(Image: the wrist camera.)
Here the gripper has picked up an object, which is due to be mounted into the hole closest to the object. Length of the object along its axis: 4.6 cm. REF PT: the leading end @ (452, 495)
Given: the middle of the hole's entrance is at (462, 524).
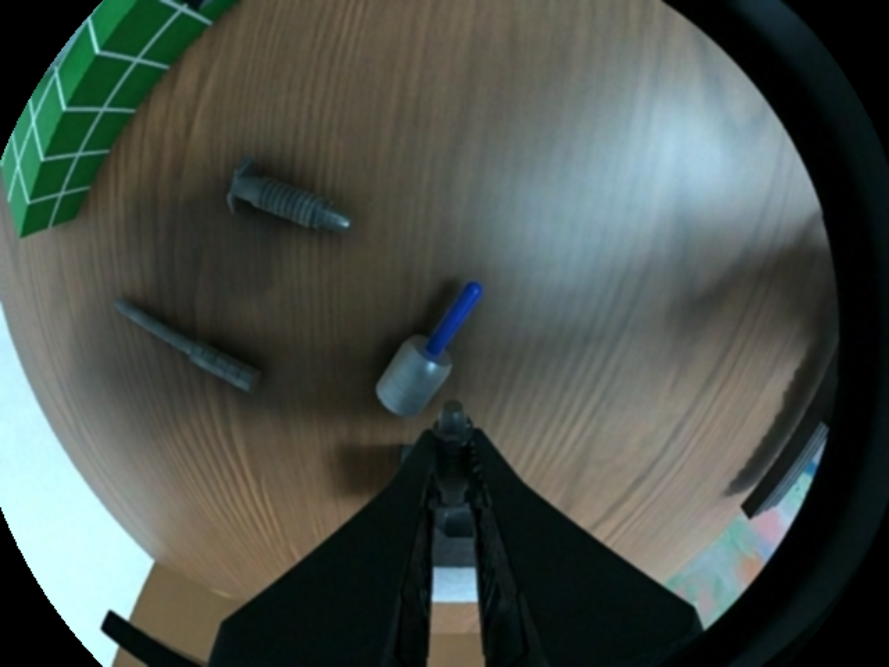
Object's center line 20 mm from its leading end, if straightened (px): (458, 457)
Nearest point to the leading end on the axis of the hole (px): (469, 495)
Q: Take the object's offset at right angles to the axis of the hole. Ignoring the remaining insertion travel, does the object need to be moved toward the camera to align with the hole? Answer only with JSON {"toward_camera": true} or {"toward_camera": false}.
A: {"toward_camera": false}
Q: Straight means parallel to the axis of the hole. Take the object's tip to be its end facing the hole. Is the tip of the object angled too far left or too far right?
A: Too far right
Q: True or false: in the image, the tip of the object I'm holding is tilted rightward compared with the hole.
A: True
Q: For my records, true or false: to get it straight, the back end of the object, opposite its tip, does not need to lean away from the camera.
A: False
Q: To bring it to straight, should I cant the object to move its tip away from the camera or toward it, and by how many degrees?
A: Tip toward the camera, 9°
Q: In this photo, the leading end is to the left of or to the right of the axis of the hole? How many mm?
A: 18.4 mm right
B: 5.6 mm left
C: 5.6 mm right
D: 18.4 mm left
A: B
